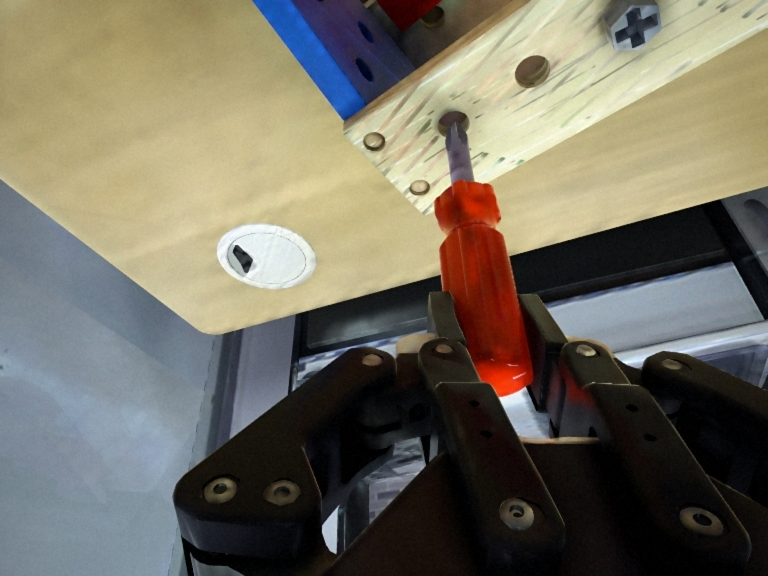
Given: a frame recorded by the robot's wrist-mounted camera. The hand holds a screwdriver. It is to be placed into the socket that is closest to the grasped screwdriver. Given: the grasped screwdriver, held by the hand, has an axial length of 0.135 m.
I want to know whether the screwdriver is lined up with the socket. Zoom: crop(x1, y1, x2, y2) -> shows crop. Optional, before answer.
crop(390, 70, 500, 180)
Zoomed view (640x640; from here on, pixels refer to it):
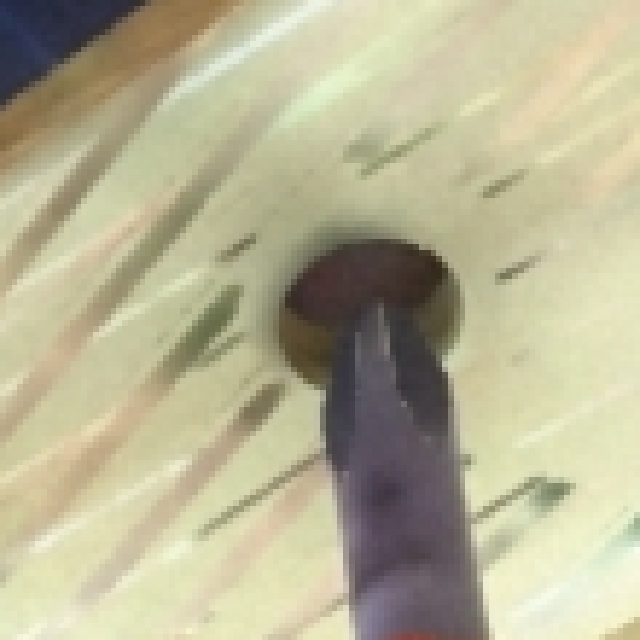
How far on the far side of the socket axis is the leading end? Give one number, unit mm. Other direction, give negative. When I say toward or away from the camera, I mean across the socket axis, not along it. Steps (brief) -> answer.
Leading end at (374, 322), socket at (371, 320)
Gap along the axis ≈ 5.1 mm
Pushed straight in, it lands at (368, 284)
Its miss has a component of 36.7 px towards the camera
Scale that way ≈ 10.61 px/mm
Offset = 36.7 / 10.61 = 3.5 mm
So: -3.5
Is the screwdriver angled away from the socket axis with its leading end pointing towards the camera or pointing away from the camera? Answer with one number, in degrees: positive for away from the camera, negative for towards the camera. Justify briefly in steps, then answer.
Leading end at (374, 322)
30 mm back along its center line: (408, 553)
If it were straight, that would be at (417, 568)
The difference has a component of 16.0 px towards the camera
At about 10.83 px/mm, that's 16.0 / 10.83 = 1.5 mm
Its tail end leans asin(1.5 / 30) = 3° that way, so its leading end points away from the camera
So: 3
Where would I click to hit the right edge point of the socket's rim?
(463, 300)
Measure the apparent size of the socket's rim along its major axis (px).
186 px
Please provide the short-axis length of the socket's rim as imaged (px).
152 px
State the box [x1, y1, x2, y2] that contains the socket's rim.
[280, 240, 463, 397]
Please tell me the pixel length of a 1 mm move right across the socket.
12.6
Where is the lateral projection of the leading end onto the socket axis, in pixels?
(378, 359)
